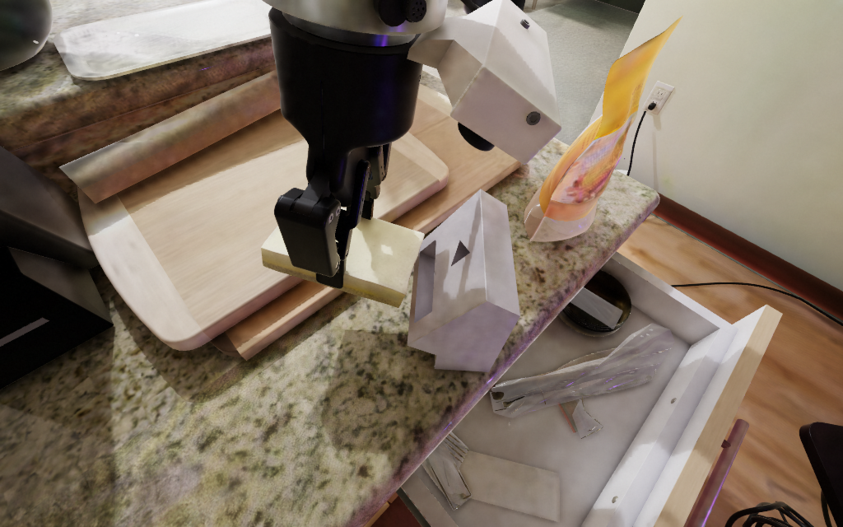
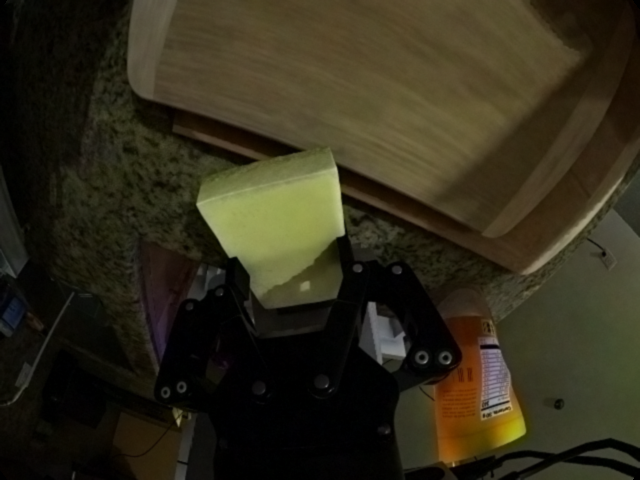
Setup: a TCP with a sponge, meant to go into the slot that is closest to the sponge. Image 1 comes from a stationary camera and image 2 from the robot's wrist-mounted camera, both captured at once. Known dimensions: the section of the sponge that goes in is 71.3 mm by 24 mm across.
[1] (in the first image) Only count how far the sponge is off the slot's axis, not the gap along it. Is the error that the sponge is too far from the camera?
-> Yes

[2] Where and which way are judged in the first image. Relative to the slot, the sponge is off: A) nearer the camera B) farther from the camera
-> B

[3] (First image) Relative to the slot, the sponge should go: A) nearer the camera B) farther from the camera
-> A

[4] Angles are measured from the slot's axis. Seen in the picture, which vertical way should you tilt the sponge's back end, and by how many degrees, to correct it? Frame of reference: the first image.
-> Up, 6.5°

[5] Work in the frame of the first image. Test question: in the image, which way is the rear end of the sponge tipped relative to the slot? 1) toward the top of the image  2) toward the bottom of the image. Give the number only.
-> 2

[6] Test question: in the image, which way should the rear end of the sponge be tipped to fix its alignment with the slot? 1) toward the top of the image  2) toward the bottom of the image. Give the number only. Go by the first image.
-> 1

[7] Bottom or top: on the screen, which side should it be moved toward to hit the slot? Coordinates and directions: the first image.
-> bottom

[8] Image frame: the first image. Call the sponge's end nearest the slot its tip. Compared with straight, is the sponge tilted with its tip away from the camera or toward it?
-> It's tilted with its tip toward the camera.

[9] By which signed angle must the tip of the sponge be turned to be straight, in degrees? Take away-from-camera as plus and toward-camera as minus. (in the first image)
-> +24.3°
